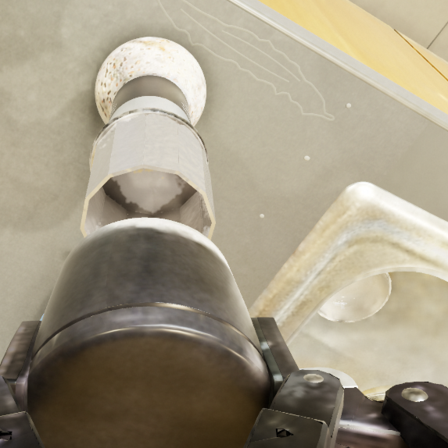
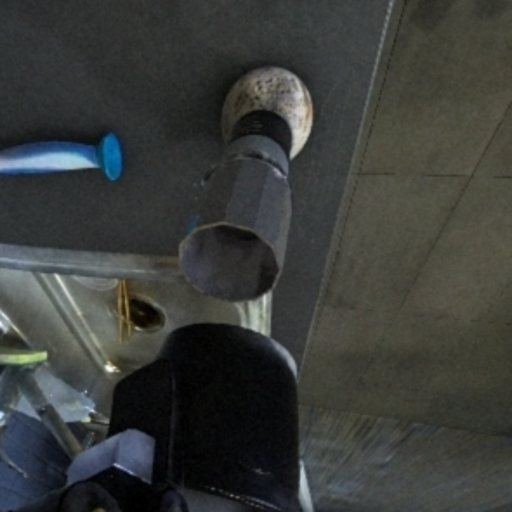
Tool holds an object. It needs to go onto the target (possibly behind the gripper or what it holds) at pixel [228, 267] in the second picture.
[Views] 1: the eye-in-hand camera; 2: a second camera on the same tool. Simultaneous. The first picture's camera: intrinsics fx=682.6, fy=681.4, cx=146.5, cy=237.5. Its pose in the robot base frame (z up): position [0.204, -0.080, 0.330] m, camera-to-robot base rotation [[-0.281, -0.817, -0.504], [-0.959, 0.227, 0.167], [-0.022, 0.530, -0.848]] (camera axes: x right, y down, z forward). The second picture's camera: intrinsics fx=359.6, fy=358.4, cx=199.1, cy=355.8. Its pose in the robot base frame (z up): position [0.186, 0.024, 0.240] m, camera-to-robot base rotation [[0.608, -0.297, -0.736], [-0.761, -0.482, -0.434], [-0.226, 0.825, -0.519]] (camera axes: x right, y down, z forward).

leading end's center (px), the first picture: (145, 289)
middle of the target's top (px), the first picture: (147, 225)
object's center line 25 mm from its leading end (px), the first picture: (145, 348)
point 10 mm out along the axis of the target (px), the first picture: (146, 239)
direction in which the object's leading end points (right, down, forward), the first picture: [0.00, -0.54, 0.84]
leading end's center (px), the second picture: (227, 361)
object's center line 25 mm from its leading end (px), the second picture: (213, 424)
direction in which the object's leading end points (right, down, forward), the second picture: [0.22, -0.84, 0.50]
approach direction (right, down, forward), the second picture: [0.23, -0.82, 0.52]
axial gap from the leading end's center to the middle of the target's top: 55 mm
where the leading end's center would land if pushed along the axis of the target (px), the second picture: (249, 261)
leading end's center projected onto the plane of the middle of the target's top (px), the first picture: (149, 199)
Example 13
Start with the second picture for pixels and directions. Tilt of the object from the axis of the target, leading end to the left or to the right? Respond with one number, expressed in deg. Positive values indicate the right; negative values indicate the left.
0
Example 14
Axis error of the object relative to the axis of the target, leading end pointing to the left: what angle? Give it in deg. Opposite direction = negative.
0
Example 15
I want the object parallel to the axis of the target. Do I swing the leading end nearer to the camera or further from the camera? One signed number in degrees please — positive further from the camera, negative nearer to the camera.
1
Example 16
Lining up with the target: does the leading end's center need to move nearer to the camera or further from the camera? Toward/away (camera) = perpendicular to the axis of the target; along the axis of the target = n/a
further
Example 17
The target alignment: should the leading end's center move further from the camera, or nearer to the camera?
further
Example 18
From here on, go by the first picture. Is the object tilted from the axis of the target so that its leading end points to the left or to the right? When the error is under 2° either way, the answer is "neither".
neither
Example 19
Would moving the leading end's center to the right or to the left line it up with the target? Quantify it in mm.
0 mm
